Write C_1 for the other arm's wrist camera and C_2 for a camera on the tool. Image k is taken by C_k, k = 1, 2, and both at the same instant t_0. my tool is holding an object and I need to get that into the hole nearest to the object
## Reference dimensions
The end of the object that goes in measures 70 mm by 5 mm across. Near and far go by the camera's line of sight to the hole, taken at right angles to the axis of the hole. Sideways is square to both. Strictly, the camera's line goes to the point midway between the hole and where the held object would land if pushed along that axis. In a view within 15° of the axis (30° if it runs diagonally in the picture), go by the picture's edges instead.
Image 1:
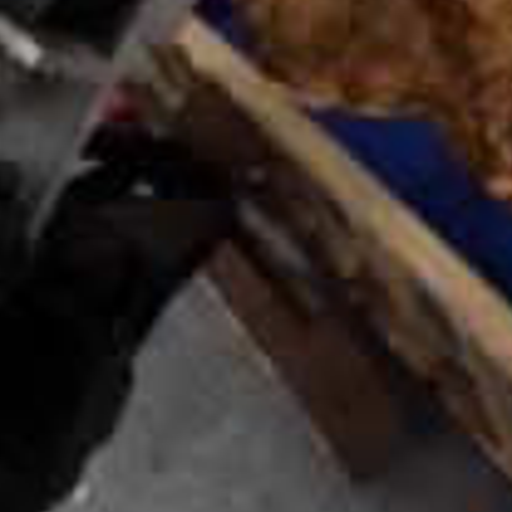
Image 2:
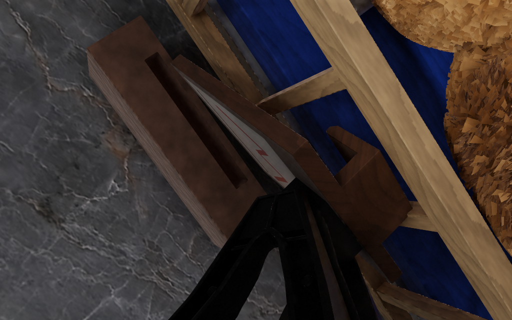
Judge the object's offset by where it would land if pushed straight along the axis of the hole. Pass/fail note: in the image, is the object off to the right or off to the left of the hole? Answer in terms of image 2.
Off to the right
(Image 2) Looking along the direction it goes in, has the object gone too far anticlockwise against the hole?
Yes
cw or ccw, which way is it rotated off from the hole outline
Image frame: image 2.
ccw
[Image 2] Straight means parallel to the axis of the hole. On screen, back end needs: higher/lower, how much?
Higher, 26°
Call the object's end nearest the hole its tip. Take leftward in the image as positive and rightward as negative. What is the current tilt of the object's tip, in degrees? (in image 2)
12°
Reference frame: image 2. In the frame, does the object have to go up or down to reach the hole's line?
It has to go up in the frame.
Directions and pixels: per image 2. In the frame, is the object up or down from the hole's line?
It's down from the line in the frame.
